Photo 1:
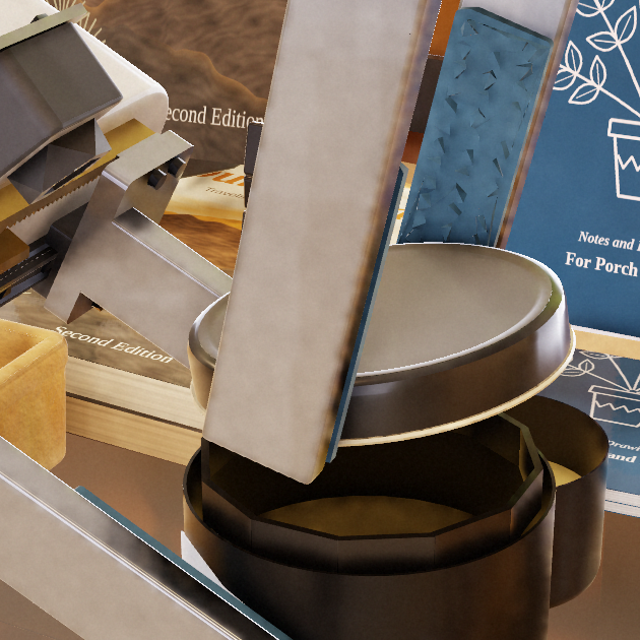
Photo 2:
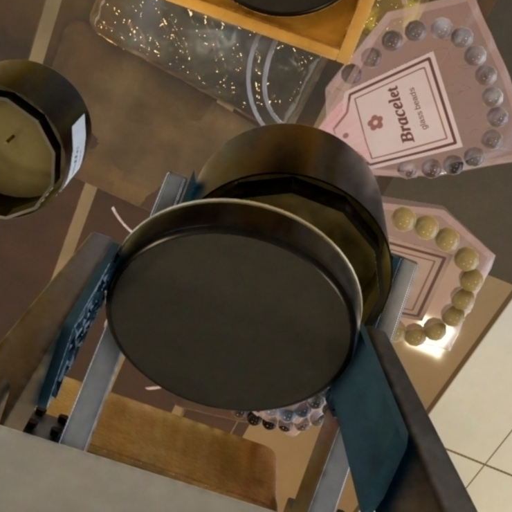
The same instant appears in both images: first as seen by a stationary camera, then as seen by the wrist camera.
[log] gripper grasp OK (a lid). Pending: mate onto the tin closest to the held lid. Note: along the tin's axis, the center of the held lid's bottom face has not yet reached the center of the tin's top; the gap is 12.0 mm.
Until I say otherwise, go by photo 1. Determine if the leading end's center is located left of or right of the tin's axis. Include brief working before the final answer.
Leading end at (382, 361), tin at (368, 451)
Gap along the axis ≈ 12.0 mm
Pushed straight on, it lands at (381, 422)
Its miss has a component of 11.9 px right
Scale that way ≈ 5.75 px/mm
Offset = 11.9 / 5.75 = 2.1 mm
Answer: Right

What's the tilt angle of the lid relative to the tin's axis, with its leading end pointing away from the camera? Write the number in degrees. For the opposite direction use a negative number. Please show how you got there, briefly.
If it were straight, the lid would be seen about 65° from end-on
It's seen about 68° from end-on
Its back end leans 68 - 65 = 3° away from the camera, so its leading end points towards the camera
Answer: -3

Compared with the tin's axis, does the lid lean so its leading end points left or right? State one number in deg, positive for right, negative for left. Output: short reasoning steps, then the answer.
Leading end at (382, 361)
10 mm back along its center line: (374, 308)
If it were straight, that would be at (383, 308)
The difference has a component of 8.7 px left
At about 5.82 px/mm, that's 8.7 / 5.82 = 1.5 mm
Its back end leans asin(1.5 / 10) = 9° that way, so its leading end points right
Answer: 9

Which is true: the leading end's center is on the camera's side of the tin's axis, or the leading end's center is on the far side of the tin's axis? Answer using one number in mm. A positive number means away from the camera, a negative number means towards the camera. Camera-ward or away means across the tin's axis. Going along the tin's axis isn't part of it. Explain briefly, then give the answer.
Photo 1: leading end at (382, 361), tin at (368, 451)
Photo 2: leading end at (234, 301), tin at (278, 283)
Let g be the gap along the axis, d the offset away from photo 1's camera, and s the offset to the right in photo 1
s ≈ 2.1 mm
In photo 1 it looks 15.7 mm out along the axis: 0.88 g + 0.47 d = 15.7
In photo 2 it looks -11.1 mm across the axis (right is positive): -0.99 d - 0.12 s = -11.1
Solving: g = 12.0 mm, d = 11.0 mm
Answer: 11.0

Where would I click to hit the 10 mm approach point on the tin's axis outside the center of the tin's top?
(369, 399)

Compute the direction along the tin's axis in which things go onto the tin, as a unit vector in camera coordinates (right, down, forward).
[-0.02, 0.91, 0.41]

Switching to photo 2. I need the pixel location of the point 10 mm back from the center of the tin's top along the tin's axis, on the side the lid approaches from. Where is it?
(276, 303)

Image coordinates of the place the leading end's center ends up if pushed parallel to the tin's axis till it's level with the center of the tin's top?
(239, 277)

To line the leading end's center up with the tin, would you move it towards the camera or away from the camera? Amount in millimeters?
Away, 0.1 mm

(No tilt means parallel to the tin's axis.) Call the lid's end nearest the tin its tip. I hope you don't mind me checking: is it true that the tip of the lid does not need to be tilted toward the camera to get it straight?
Yes

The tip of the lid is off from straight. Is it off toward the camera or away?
toward
